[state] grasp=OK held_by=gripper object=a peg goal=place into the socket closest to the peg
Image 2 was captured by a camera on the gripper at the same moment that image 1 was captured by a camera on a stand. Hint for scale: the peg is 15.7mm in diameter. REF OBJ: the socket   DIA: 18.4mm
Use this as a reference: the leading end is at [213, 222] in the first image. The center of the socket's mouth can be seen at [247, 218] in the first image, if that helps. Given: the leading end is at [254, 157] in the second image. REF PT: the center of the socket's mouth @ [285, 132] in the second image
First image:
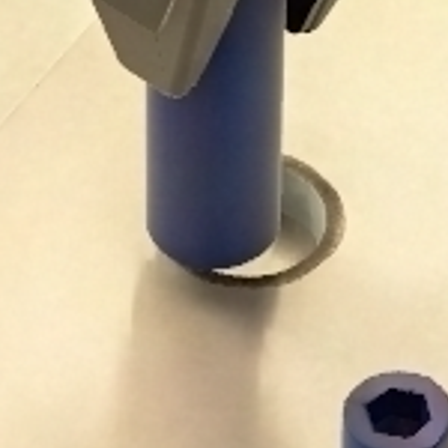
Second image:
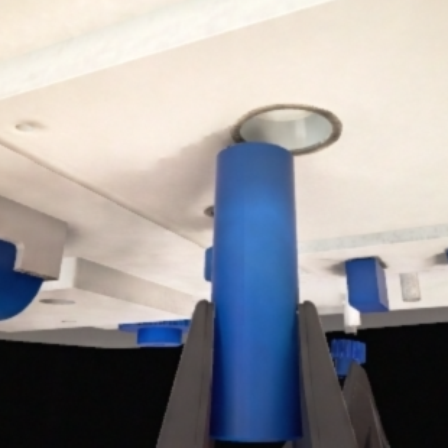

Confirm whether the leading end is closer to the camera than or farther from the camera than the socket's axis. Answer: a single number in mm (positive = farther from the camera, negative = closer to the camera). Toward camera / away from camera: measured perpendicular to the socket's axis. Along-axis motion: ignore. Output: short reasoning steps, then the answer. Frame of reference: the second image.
The second image: leading end at [254, 157], socket at [285, 132]
The first image: leading end at [213, 222], socket at [247, 218]
Let g be the gap along the axis, d the offset away from the second image's camera, and s the offset to the right in the second image
s ≈ -6.3 mm
In the second image it looks 4.8 mm out along the axis: 0.88 g + 0.47 d + 0.02 s = 4.8
In the first image it looks -0.5 mm out along the axis: 0.67 g - 0.58 d + 0.46 s = -0.5
Solving: g = 4.8 mm, d = 1.4 mm
Answer: 1.4

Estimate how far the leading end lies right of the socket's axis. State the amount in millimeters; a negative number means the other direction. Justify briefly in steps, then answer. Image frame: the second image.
Leading end at [254, 157], socket at [285, 132]
Gap along the axis ≈ 4.8 mm
Pushed straight in, it lands at [254, 136]
Its miss has a component of 31.1 px left
Scale that way ≈ 4.93 px/mm
Offset = 31.1 / 4.93 = 6.3 mm
Answer: -6.3

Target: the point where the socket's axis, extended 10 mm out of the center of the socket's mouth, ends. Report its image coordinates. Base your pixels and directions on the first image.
[248, 160]

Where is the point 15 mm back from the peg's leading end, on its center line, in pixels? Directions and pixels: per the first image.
[213, 134]

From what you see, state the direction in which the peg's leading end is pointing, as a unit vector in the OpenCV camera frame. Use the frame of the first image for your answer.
[-0.07, 0.61, 0.79]

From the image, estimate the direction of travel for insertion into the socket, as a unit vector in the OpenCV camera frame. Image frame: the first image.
[-0.07, 0.62, 0.78]

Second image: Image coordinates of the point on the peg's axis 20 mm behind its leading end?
[255, 256]

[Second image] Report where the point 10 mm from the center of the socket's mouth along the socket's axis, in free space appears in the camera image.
[287, 178]

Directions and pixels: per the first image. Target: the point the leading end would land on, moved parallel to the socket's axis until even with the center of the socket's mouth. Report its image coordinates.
[212, 249]

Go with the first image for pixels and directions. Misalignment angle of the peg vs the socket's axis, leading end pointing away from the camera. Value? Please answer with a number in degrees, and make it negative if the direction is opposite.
1
